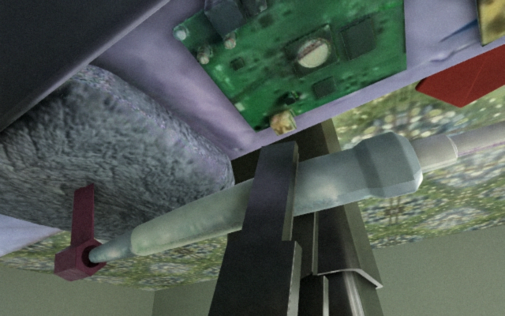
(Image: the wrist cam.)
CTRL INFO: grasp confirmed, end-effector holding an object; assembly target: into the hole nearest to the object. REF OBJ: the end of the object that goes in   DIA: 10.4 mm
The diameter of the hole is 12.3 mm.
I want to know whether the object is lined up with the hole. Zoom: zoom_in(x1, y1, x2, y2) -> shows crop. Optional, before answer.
zoom_in(50, 210, 150, 310)
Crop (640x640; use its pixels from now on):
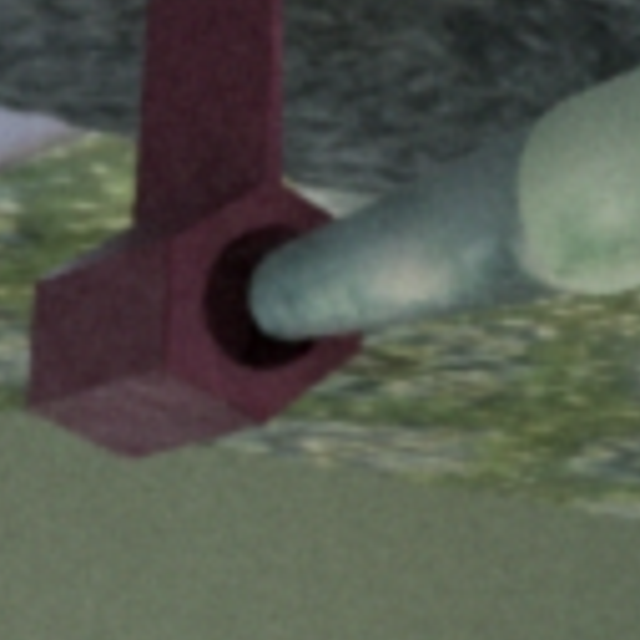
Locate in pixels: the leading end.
x=287, y=293
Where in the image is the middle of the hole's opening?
x=271, y=296
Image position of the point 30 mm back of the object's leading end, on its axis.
x=548, y=212
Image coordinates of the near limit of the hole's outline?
x=204, y=316
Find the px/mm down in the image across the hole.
11.5
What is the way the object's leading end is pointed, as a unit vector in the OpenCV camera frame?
[-0.90, 0.33, 0.30]
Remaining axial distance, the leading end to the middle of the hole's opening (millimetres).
2.1 mm
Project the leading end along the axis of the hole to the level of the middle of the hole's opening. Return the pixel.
x=272, y=298
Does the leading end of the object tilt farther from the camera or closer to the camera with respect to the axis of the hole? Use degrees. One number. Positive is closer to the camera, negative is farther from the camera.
4
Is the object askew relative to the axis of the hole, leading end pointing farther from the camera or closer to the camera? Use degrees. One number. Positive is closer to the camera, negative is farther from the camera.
4
